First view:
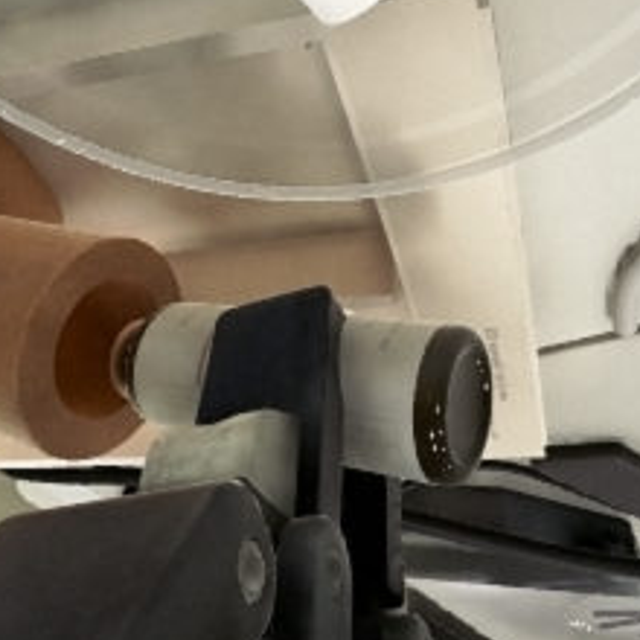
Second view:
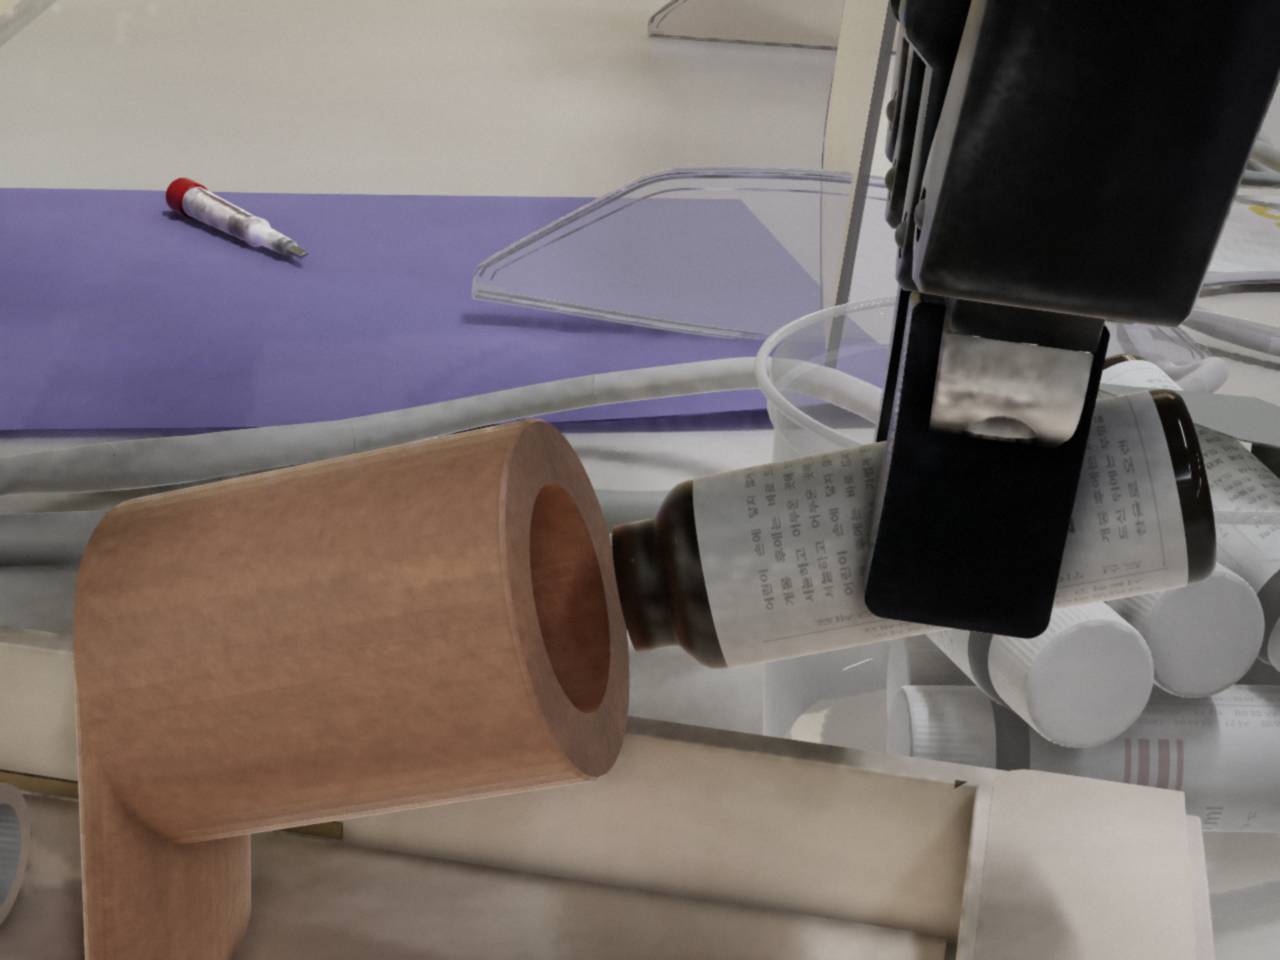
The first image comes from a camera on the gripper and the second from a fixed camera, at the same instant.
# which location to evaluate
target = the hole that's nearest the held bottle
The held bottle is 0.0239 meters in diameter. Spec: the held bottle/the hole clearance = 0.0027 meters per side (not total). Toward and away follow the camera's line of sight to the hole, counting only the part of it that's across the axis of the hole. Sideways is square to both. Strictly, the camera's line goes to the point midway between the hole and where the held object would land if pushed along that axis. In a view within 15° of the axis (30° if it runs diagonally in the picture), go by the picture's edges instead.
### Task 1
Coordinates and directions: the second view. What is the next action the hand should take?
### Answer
Swing the held bottle's rear end 8° toward the viewer, pivoting on its leading end. Then slide it straight in.
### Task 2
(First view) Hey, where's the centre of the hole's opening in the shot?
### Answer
[111, 347]
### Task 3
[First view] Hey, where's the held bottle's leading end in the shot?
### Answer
[141, 358]
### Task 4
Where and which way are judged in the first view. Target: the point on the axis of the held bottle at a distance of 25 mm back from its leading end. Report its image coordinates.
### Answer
[237, 372]
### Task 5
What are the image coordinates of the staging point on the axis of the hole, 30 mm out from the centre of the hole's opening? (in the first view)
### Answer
[229, 379]
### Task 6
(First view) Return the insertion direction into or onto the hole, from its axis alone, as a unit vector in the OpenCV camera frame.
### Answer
[-0.88, -0.10, 0.47]
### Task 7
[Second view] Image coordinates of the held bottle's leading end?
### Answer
[627, 589]
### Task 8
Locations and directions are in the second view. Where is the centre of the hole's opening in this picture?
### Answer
[571, 597]
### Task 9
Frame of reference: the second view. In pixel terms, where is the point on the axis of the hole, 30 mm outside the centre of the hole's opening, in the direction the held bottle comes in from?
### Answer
[803, 556]
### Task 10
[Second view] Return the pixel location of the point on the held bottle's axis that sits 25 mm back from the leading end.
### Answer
[826, 551]
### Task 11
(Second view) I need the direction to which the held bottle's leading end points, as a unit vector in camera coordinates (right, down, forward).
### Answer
[-0.97, 0.19, 0.13]
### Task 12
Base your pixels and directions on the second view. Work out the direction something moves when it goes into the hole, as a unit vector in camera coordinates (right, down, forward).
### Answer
[-0.95, 0.18, 0.26]
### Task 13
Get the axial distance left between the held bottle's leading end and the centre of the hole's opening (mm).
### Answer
7.6
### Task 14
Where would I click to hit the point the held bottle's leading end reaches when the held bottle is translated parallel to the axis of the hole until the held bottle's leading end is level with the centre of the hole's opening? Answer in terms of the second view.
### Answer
[569, 599]
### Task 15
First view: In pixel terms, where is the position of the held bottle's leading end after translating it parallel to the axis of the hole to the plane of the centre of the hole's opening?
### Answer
[113, 351]
